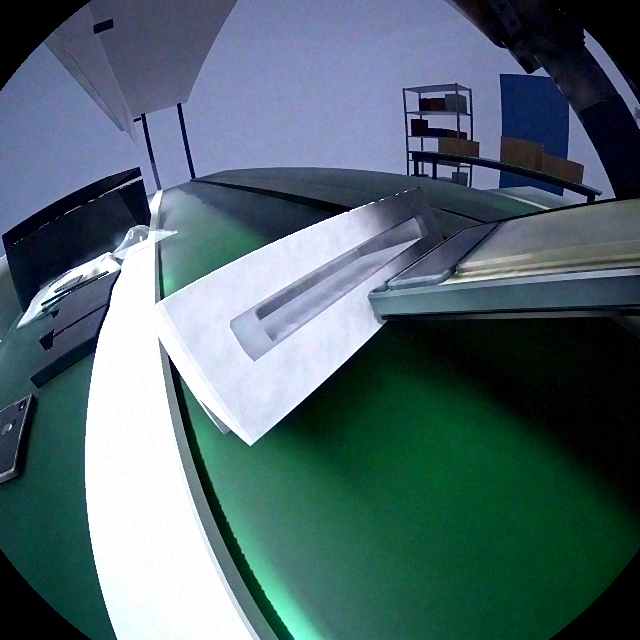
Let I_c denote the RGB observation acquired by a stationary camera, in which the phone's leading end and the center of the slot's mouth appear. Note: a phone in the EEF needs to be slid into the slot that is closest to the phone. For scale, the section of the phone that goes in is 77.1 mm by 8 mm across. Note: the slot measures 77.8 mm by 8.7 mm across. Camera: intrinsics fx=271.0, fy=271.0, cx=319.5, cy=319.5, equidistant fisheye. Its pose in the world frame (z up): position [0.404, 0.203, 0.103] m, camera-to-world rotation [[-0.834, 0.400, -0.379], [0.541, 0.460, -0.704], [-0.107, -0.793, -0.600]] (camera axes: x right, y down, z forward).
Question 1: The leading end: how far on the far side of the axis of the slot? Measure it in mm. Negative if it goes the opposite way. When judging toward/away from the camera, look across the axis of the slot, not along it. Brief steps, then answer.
Leading end at (429, 262), slot at (366, 260)
Gap along the axis ≈ 3.8 mm
Pushed straight in, it lands at (420, 264)
Its miss has a component of 50.7 px further from the camera
Scale that way ≈ 1.65 px/mm
Offset = 50.7 / 1.65 = 30.7 mm
Final answer: +30.7

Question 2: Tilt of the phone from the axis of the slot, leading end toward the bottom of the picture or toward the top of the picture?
up

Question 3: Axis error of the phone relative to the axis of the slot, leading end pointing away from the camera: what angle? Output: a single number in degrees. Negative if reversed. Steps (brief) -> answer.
If it were straight, the phone would be seen about 62° from end-on
It's seen about 57° from end-on
Its back end leans 62 - 57 = 5° nearer to the camera, so its leading end points further from the camera
Final answer: +5

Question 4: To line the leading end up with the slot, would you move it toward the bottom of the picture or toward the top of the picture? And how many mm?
6.3 mm up

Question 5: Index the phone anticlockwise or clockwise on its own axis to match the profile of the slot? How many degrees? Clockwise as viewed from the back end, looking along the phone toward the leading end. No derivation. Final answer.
2 degrees anticlockwise

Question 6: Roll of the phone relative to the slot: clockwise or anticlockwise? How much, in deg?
2 degrees clockwise

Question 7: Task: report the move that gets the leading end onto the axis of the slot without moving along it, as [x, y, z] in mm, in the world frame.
[29.3, 1.3, 11.3]

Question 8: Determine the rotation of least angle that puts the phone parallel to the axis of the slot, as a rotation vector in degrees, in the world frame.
[1, -2, 5]

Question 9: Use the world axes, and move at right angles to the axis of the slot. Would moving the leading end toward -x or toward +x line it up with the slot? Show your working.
Move toward the bottom of the picture ≈ -6.3 mm, along [0.10, 0.50, -0.86]
Move further from the camera ≈ -30.8 mm, along [-0.97, -0.15, -0.19]
x: -6.3 × 0.1 + -30.8 × -0.97 = 29.2 mm
Final answer: +x

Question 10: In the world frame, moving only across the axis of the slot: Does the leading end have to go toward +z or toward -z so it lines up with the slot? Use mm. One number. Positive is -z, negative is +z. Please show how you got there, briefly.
Move toward the bottom of the picture ≈ -6.3 mm, along [0.10, 0.50, -0.86]
Move further from the camera ≈ -30.8 mm, along [-0.97, -0.15, -0.19]
z: -6.3 × -0.86 + -30.8 × -0.19 = 11.3 mm
Final answer: -11.3

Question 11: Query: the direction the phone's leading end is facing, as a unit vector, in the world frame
[0.13, -0.88, -0.46]
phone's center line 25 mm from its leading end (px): (489, 251)
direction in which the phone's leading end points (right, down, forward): [-0.54, 0.01, 0.84]
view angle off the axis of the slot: 49 degrees
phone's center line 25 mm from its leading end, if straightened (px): (490, 248)
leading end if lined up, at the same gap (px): (375, 257)
